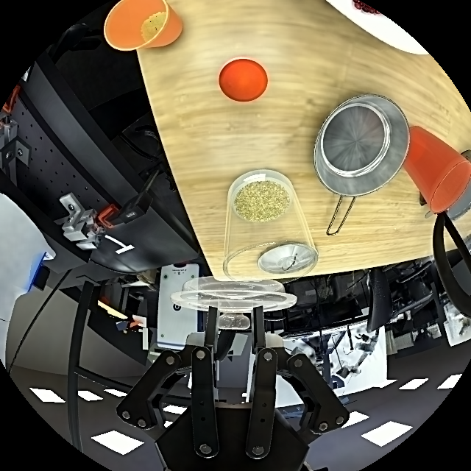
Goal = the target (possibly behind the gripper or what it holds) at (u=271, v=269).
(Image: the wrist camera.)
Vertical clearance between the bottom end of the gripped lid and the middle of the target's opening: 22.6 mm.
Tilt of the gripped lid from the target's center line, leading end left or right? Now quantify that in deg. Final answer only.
Right, 2°
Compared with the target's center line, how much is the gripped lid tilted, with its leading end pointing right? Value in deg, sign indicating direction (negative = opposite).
2
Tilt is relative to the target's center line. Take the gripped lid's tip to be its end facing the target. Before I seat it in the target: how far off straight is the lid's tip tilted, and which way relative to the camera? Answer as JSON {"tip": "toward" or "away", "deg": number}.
{"tip": "toward", "deg": 8}
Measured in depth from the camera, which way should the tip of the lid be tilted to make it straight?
Away from the camera
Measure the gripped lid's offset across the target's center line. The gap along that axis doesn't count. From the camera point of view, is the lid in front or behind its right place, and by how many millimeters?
In front, 18.3 mm
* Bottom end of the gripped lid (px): (233, 288)
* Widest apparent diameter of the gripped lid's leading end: 101 px
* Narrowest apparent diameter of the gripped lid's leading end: 22 px
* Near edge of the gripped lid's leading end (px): (225, 274)
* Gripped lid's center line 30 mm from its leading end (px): (232, 327)
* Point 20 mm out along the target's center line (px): (273, 290)
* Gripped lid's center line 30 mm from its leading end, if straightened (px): (233, 327)
